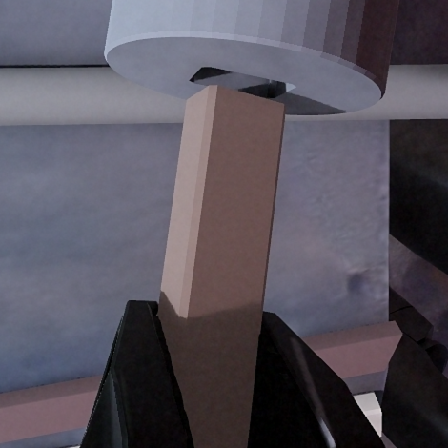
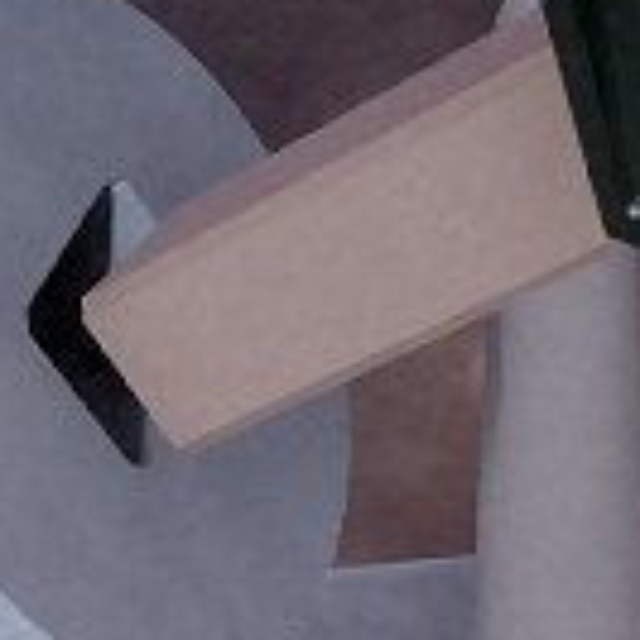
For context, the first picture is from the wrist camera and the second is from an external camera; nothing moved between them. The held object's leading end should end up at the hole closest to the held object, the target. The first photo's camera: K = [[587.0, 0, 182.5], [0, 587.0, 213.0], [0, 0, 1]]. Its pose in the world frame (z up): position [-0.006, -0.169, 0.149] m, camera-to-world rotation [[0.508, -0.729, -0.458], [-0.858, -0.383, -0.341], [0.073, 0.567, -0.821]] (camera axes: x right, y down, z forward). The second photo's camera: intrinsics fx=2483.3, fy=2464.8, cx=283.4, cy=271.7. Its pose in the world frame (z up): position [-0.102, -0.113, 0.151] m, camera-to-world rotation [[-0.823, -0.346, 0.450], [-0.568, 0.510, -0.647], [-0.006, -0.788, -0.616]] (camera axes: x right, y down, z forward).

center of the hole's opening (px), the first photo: (240, 83)
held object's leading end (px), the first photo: (235, 103)
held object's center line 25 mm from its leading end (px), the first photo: (216, 252)
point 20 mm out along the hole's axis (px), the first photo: (221, 204)
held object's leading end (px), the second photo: (184, 327)
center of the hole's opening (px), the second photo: (128, 319)
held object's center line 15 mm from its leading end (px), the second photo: (372, 230)
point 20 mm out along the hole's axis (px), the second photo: (404, 220)
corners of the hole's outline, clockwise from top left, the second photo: (115, 166), (227, 318), (142, 479), (18, 320)
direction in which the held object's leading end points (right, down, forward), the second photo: [-0.72, 0.37, 0.59]
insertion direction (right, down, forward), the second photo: [-0.79, 0.28, 0.54]
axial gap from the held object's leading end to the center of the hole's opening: 2.9 mm
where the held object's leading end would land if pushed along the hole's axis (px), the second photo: (146, 340)
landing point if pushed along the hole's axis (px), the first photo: (238, 86)
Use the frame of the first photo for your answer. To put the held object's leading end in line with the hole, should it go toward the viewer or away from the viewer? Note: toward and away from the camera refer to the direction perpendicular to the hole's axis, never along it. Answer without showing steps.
toward
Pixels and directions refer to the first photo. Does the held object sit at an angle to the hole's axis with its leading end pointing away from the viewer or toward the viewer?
away
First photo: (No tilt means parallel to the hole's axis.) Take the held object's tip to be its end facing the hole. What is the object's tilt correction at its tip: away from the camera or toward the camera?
The tip needs 7° toward the camera.
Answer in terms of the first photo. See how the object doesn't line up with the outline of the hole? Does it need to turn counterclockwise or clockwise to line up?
counterclockwise
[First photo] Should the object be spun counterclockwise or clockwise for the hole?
Counterclockwise
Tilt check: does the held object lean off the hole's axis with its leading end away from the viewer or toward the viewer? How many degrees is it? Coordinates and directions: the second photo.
3° away
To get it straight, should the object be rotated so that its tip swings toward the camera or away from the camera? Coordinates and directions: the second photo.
Toward the camera
